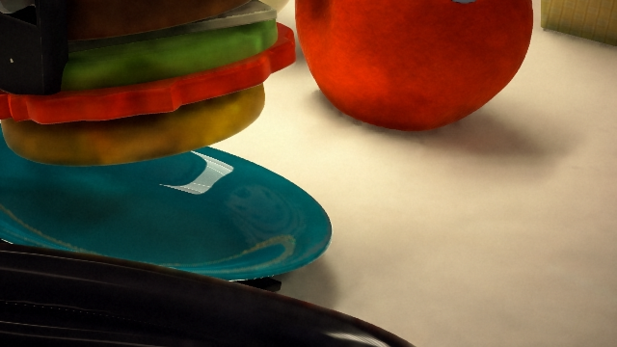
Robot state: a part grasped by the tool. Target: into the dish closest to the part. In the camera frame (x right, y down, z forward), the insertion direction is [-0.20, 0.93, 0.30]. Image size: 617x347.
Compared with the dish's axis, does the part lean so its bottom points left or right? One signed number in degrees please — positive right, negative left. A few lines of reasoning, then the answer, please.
Bottom at (137, 131)
30 mm back along its center line: (117, 7)
If it were straight, that would be at (159, 9)
The difference has a component of 41.8 px left
At about 4.36 px/mm, that's 41.8 / 4.36 = 9.6 mm
Its back end leans asin(9.6 / 30) = 19° that way, so its bottom points right
So: +19
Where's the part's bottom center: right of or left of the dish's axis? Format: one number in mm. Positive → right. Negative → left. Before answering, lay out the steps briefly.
Bottom at (137, 131), dish at (131, 191)
Gap along the axis ≈ 15.2 mm
Pushed straight in, it lands at (127, 191)
Its miss has a component of 4.3 px left
Scale that way ≈ 4.21 px/mm
Offset = 4.3 / 4.21 = 1.0 mm
So: -1.0
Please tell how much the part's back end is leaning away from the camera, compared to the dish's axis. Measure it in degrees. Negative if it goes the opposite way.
+1
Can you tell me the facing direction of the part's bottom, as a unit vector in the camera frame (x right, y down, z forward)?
[0.13, 0.95, 0.30]
